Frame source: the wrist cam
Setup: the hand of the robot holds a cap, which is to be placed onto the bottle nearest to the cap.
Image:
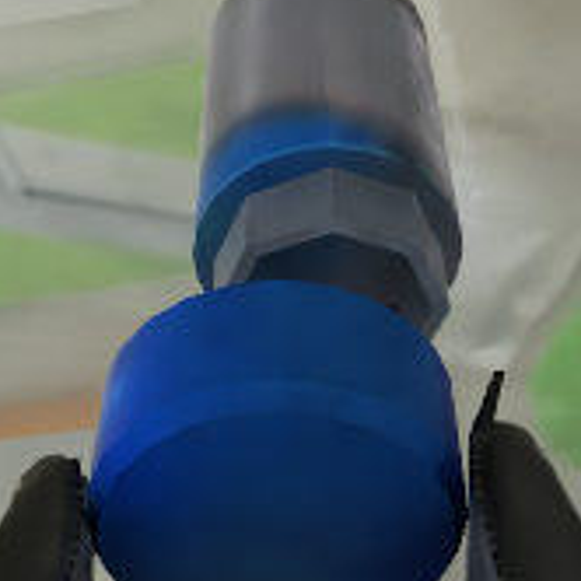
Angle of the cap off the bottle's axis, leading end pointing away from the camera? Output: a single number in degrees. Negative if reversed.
1
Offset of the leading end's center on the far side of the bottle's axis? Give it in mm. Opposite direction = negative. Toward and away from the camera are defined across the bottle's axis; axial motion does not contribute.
-8
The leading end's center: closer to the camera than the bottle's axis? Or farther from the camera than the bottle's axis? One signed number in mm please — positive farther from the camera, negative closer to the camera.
-8
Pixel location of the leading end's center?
[278, 412]
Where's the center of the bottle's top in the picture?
[331, 311]
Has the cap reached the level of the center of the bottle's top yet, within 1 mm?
no
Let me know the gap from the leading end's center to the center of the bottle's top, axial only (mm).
17 mm
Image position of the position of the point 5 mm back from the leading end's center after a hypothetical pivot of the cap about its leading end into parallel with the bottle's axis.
[278, 473]
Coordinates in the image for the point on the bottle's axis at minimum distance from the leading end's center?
[340, 485]
